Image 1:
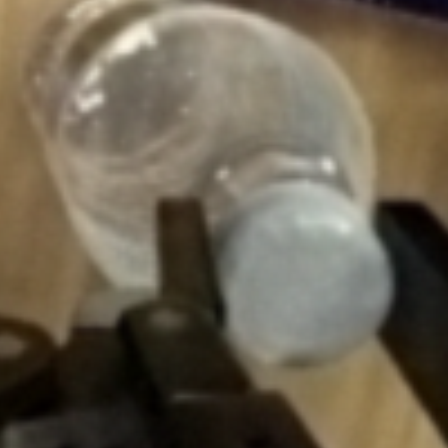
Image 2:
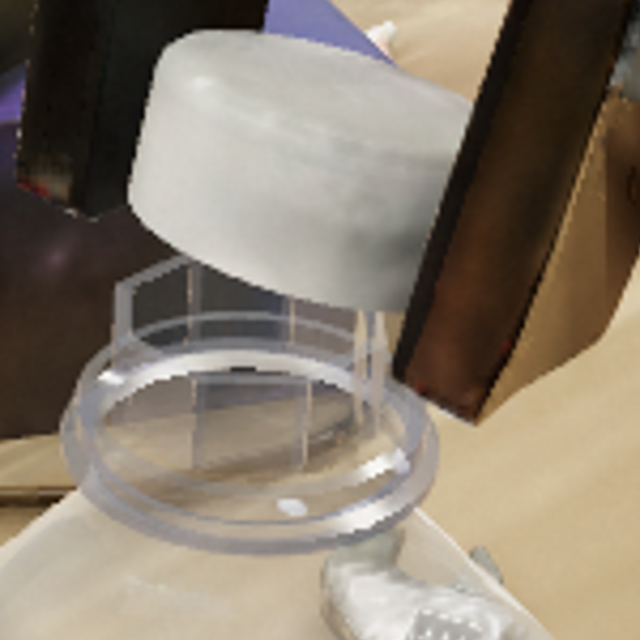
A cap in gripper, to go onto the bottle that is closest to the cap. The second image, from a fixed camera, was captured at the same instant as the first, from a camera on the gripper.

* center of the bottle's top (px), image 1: [291, 227]
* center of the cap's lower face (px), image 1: [290, 257]
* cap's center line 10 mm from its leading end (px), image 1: [303, 296]
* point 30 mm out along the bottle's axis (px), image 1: [364, 297]
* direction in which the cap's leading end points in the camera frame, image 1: [-0.01, -0.33, 0.94]
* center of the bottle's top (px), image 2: [249, 313]
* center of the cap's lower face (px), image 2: [300, 235]
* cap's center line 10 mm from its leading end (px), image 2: [341, 107]
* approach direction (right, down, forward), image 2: [0.00, 0.80, 0.60]
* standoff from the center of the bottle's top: 6 mm
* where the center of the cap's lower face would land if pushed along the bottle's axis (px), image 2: [294, 309]
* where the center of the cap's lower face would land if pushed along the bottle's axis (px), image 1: [277, 244]
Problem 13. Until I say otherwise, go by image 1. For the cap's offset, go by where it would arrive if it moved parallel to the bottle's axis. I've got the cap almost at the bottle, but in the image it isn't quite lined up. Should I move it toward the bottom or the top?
top
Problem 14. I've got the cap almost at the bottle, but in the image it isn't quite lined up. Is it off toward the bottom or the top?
bottom
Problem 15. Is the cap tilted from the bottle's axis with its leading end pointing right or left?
right
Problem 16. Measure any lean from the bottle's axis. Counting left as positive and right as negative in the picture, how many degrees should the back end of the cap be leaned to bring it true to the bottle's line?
-6°
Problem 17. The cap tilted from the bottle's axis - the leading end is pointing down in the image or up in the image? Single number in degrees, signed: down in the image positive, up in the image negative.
-14
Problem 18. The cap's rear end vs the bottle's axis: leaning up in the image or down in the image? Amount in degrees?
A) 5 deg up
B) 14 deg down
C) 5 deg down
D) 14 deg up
B
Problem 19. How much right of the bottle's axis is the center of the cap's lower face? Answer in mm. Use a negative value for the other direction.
-2
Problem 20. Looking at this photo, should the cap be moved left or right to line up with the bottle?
It should be moved right.
